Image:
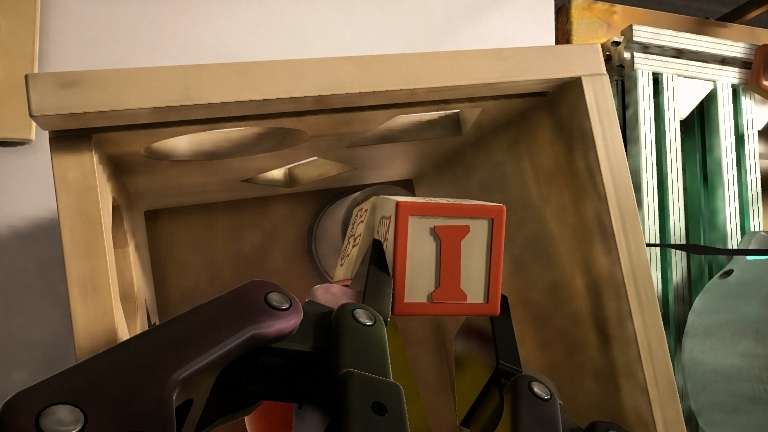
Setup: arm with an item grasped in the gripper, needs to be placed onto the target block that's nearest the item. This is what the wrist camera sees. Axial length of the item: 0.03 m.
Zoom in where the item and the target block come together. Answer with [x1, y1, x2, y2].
[330, 140, 550, 360]
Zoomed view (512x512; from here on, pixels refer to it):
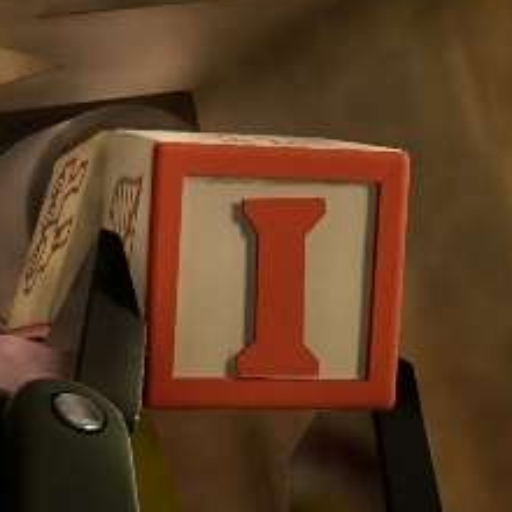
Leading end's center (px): [212, 246]
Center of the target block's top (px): [171, 256]
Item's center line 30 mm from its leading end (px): [277, 280]
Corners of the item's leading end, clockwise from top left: [106, 128], [327, 138], [313, 359], [94, 356]
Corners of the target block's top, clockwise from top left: [104, 124], [290, 190], [238, 387], [44, 326]
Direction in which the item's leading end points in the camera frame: [-0.18, -0.08, 0.98]
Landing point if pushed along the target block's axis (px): [170, 257]
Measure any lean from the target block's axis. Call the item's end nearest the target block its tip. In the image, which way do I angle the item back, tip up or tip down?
Tip down
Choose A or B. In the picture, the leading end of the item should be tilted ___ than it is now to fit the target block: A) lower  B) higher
A
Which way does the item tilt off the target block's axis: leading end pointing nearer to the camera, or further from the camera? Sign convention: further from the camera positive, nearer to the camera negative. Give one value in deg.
9
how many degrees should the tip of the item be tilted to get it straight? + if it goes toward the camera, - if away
+9°
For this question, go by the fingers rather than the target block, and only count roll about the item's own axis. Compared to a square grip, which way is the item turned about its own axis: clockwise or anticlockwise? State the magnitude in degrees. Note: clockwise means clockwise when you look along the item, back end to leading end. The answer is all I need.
Anticlockwise, 21°
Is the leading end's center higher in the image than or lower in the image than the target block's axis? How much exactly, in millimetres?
Lower, 0.2 mm
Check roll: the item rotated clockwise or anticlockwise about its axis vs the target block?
Anticlockwise
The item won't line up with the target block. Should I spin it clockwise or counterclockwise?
Spin it 16° clockwise.
